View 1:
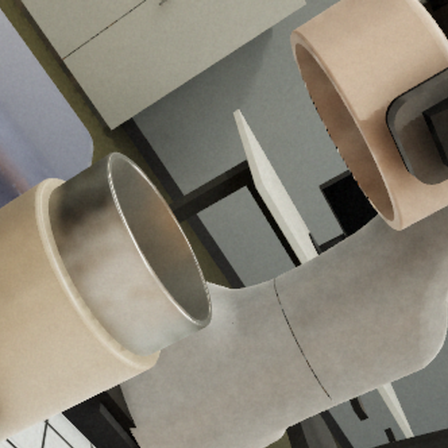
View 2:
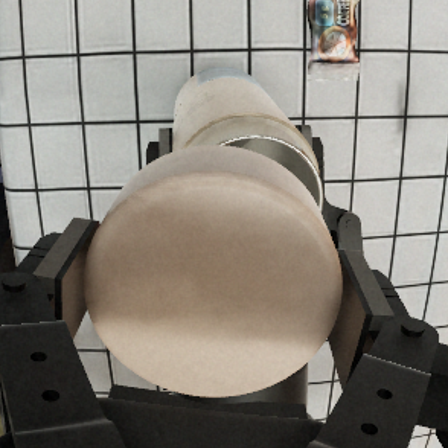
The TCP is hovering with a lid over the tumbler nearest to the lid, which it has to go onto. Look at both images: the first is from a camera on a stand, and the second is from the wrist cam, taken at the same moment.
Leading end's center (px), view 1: [343, 134]
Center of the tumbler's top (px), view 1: [164, 238]
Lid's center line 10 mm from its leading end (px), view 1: [376, 115]
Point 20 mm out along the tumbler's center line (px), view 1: [225, 203]
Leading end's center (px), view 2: [214, 254]
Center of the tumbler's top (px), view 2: [252, 205]
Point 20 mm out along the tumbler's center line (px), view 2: [259, 226]
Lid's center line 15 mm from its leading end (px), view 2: [213, 279]
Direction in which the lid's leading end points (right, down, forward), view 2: [0.03, -0.25, 0.97]
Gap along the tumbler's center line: 55.8 mm
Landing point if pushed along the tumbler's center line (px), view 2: [205, 186]
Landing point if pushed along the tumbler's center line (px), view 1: [176, 228]

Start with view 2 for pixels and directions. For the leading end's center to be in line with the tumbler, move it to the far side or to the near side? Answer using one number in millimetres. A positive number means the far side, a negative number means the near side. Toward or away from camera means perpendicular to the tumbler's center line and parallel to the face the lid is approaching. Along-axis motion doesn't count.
11.8

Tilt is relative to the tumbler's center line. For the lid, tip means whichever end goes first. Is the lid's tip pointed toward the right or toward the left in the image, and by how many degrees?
Toward the right, 5°

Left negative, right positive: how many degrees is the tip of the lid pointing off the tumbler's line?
5°

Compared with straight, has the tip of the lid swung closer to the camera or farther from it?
farther

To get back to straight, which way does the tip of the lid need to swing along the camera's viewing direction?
Toward the camera
